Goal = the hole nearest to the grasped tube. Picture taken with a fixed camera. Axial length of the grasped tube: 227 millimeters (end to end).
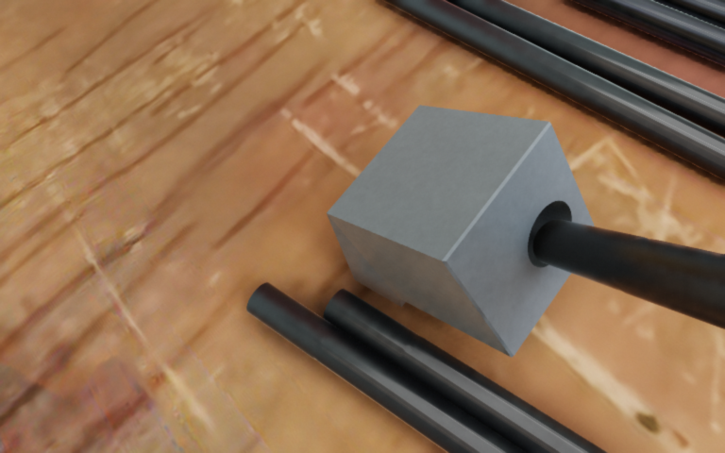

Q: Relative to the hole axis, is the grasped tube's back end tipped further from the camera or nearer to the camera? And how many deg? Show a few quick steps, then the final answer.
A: If it were straight, the grasped tube would be seen about 58° from end-on
It's seen about 34° from end-on
Its back end leans 58 - 34 = 24° nearer to the camera, so its leading end points further from the camera
Final answer: Nearer, 24 degrees
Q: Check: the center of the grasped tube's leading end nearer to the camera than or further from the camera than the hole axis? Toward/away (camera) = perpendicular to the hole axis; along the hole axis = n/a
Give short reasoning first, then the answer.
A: Leading end at (553, 241), hole at (550, 234)
Gap along the axis ≈ 2.2 mm
Pushed straight in, it lands at (546, 239)
Its miss has a component of 2.5 px nearer to the camera
Scale that way ≈ 2.34 px/mm
Offset = 2.5 / 2.34 = 1.1 mm
Final answer: Nearer
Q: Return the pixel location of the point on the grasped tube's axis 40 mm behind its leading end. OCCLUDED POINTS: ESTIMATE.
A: (686, 279)
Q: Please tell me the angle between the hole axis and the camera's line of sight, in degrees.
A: 58 degrees
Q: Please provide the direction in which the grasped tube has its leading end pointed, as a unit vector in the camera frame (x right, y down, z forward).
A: [-0.24, -0.14, 0.96]
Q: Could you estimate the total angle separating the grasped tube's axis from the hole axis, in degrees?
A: 25 degrees
